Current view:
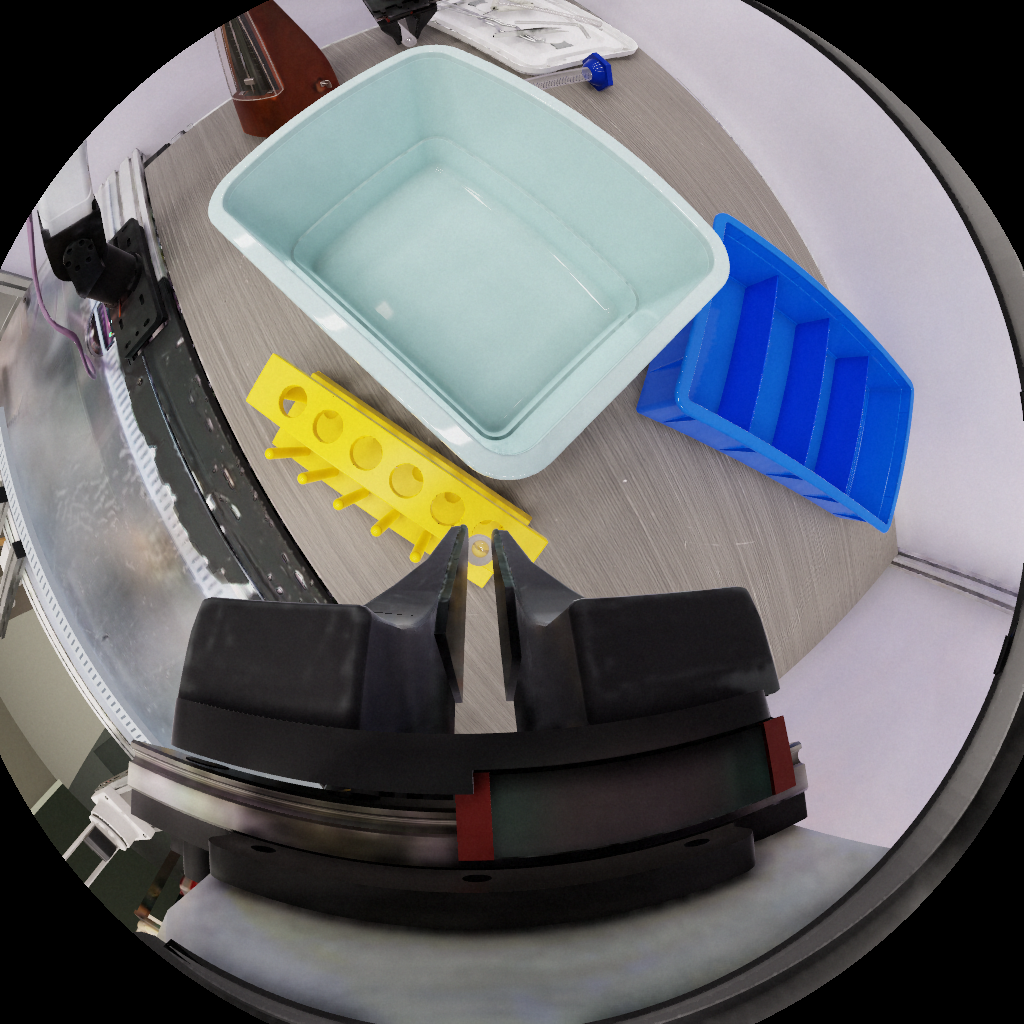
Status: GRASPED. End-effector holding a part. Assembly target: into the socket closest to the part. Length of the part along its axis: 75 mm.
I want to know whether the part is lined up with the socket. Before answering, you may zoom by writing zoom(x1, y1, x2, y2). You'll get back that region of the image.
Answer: zoom(430, 510, 530, 610)
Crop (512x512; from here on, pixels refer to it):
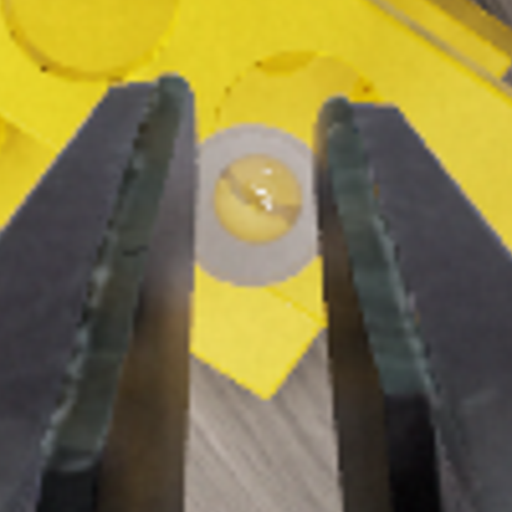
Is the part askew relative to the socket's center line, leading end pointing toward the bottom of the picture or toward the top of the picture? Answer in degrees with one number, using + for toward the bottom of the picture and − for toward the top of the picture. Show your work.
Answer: Leading end at (258, 198)
50 mm back along its center line: (254, 202)
If it were straight, that would be at (272, 349)
The difference has a component of 140.9 px toward the top of the picture
At about 11.07 px/mm, that's 140.9 / 11.07 = 12.7 mm
Its back end leans asin(12.7 / 50) = 15° that way, so its leading end points toward the bottom of the picture
So: 15
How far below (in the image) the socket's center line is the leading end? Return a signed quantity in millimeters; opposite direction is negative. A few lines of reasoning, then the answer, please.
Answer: Leading end at (258, 198), socket at (302, 137)
Gap along the axis ≈ 30.3 mm
Pushed straight in, it lands at (252, 135)
Its miss has a component of 3.3 px toward the top of the picture
Scale that way ≈ 7.76 px/mm
Offset = 3.3 / 7.76 = 0.4 mm
So: -0.4
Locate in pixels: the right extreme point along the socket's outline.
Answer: (388, 135)
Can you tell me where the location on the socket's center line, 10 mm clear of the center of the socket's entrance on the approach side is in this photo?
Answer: (305, 156)
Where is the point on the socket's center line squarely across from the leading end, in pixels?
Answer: (314, 201)
